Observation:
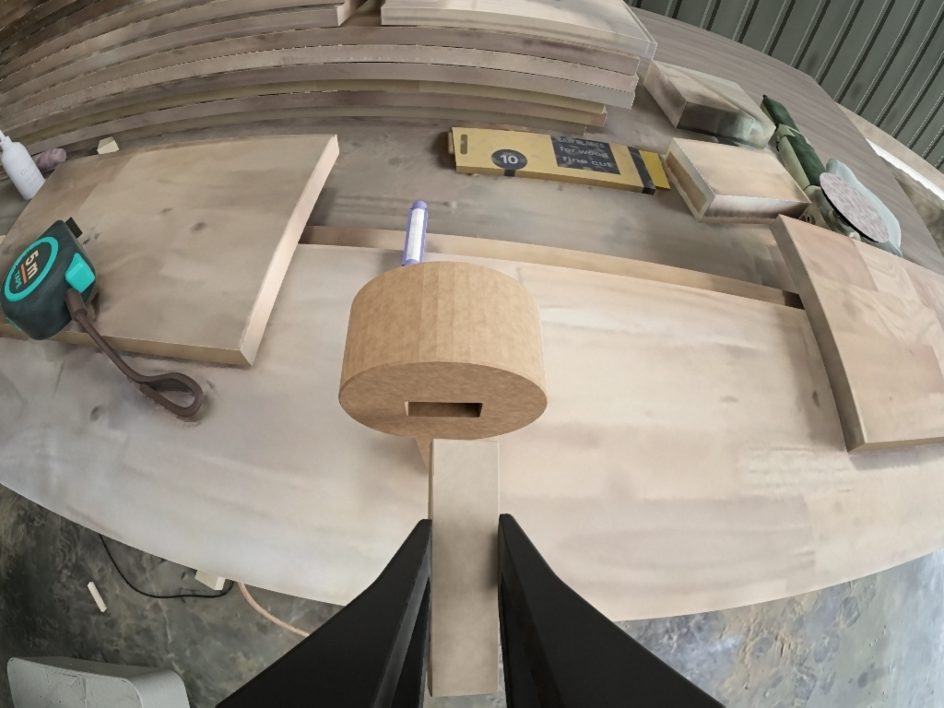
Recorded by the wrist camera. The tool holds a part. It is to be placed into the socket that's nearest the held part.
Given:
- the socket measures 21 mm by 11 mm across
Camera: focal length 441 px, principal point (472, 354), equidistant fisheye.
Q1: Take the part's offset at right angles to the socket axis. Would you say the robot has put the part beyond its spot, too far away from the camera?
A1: Yes
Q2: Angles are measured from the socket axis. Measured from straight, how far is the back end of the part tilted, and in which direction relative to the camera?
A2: 7°, away from the camera
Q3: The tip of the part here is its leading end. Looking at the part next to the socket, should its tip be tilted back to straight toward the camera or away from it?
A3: Its tip should be tilted back away from the camera.
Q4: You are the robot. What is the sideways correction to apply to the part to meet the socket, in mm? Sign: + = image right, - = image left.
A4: -5.5 mm
